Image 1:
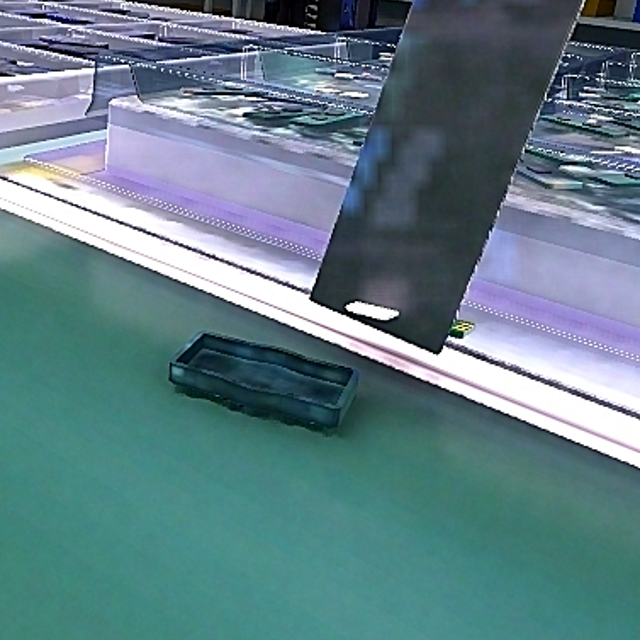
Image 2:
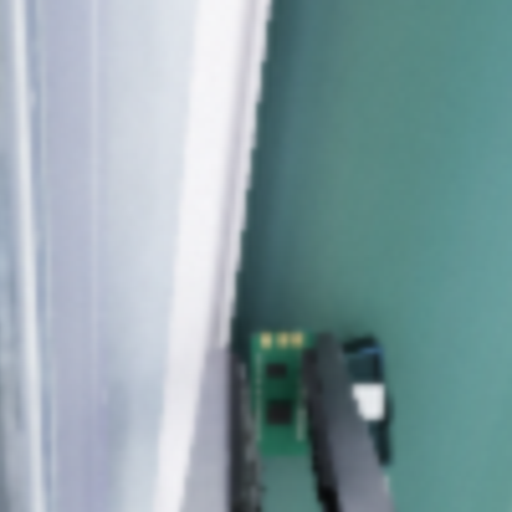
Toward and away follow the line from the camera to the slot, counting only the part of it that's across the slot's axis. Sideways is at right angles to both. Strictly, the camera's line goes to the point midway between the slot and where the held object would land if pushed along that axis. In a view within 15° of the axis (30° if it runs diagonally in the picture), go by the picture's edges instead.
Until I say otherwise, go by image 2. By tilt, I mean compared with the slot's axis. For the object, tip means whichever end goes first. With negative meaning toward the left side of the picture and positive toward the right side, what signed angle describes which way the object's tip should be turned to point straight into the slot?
-13°
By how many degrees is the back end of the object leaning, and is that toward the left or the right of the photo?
13°, toward the left.
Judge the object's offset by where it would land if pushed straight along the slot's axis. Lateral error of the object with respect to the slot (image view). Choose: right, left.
Left
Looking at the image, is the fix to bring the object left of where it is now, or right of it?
The fix is to bring it right.
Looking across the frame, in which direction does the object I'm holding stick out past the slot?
To the left.
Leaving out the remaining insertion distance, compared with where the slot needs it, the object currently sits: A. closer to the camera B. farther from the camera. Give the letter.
A
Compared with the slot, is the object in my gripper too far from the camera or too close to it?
It's too close to the camera.
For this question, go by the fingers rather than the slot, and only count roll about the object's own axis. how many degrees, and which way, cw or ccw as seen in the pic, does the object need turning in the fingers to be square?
9° ccw
